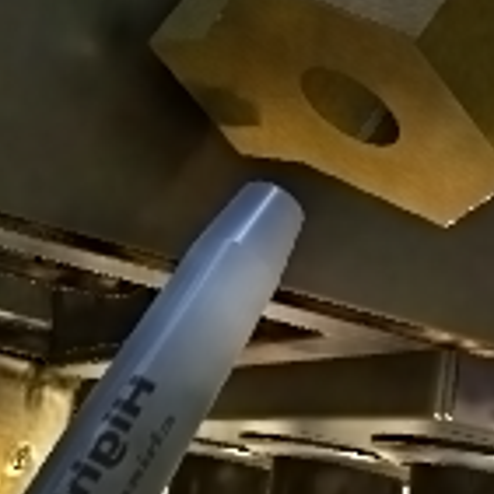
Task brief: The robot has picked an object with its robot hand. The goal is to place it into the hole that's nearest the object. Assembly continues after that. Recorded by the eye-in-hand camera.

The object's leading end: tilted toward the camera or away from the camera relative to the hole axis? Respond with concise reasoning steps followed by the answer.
If it were straight, the object would be seen about 68° from end-on
It's seen about 57° from end-on
Its rear end leans 68 - 57 = 11° toward the camera, so its leading end points away from the camera
Answer: away
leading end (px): (273, 203)
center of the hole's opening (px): (348, 107)
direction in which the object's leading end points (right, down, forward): [0.53, -0.66, 0.53]
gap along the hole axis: 17.8 mm
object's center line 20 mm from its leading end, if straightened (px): (191, 316)
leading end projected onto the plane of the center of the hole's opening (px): (342, 109)
